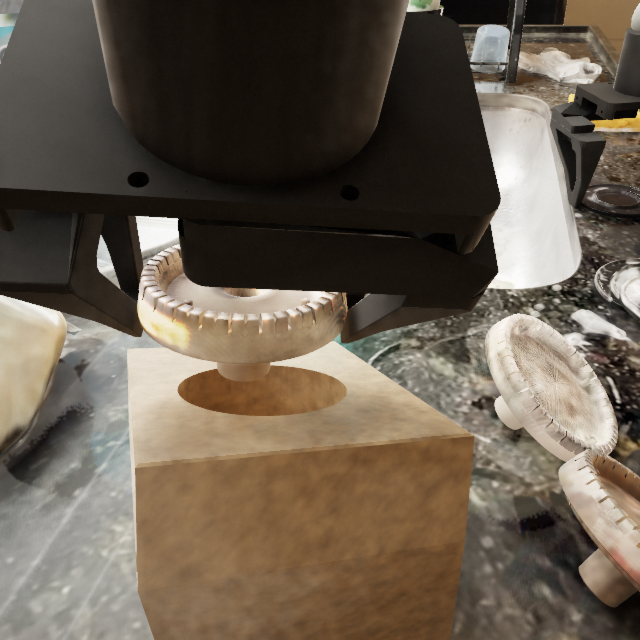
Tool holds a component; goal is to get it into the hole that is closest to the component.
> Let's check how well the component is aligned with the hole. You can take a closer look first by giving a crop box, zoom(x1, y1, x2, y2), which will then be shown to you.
zoom(100, 220, 450, 570)
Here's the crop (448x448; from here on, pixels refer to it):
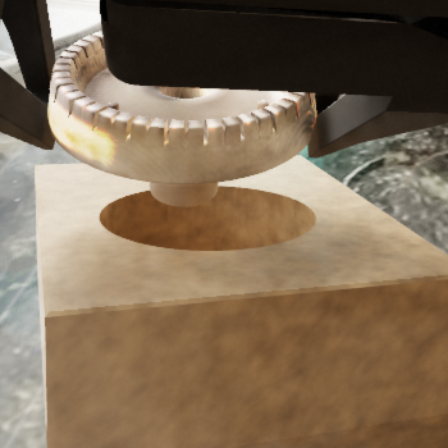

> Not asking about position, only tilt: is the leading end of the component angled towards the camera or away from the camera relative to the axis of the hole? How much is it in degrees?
Away, 18°

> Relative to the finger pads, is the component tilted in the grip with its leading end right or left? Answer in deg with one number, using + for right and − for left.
1

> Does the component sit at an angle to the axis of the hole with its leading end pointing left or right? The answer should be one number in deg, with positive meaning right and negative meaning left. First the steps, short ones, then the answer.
Leading end at [184, 188]
30 mm back along its center line: [185, 93]
If it were straight, that would be at [185, 82]
The difference has a component of 0.4 px right
At about 3.76 px/mm, that's 0.4 / 3.76 = 0.1 mm
Its back end leans asin(0.1 / 30) = 0° that way
Answer: 0

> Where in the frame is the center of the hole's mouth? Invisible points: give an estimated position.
[209, 213]

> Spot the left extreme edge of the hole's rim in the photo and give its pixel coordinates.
[99, 213]

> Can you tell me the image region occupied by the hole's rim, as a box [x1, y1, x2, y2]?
[99, 185, 316, 250]

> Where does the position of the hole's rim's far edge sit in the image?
[208, 185]

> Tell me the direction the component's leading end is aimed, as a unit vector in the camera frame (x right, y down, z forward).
[-0.07, 0.88, 0.48]

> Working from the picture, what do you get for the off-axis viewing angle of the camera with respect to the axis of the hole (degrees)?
73°

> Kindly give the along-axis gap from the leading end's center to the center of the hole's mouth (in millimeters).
7.2 mm

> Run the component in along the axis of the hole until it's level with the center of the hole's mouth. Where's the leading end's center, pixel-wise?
[183, 213]
